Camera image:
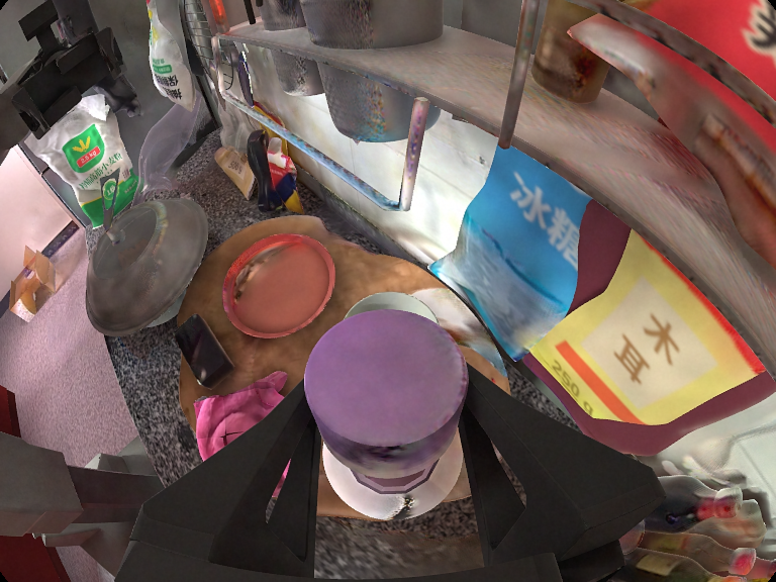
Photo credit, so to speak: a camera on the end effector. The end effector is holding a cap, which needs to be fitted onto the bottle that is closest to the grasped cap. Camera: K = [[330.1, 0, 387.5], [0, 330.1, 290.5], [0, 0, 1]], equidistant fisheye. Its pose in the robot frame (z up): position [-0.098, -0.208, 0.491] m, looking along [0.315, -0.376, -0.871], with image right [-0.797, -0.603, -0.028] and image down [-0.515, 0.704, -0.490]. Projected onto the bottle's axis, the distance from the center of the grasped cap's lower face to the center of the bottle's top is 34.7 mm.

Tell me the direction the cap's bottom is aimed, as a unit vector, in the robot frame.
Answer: [-0.17, 0.23, -0.96]
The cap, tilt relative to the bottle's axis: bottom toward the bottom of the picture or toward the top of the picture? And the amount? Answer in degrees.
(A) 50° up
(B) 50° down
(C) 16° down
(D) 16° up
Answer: C
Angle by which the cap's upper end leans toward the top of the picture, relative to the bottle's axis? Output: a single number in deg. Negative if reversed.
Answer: +16
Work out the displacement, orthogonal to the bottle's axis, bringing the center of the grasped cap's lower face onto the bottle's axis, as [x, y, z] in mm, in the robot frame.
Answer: [-7.9, 9.1, 0.0]
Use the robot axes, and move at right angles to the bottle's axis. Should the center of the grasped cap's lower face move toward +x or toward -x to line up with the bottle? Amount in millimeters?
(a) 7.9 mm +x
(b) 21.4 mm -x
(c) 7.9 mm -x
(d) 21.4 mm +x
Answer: c
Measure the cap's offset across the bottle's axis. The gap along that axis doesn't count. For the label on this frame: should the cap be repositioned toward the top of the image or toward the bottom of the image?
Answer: Bottom
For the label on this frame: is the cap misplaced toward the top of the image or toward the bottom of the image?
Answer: Top
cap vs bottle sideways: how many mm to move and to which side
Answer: 0.8 mm, right
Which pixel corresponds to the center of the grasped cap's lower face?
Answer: (387, 410)
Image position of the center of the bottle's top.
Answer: (391, 448)
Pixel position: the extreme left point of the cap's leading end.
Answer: (318, 409)
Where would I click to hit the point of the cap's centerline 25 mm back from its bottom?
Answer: (385, 373)
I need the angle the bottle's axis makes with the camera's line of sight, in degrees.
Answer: 2°
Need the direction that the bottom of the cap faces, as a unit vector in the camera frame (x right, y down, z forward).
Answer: [0.02, 0.72, 0.70]
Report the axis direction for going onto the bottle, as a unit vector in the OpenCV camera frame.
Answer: [0.03, 0.49, 0.87]
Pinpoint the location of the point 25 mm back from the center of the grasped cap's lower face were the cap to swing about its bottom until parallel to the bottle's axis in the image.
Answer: (385, 397)
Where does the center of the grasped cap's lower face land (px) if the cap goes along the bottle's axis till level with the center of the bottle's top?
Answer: (390, 422)
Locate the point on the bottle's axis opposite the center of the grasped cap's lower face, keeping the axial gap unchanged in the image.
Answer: (390, 444)
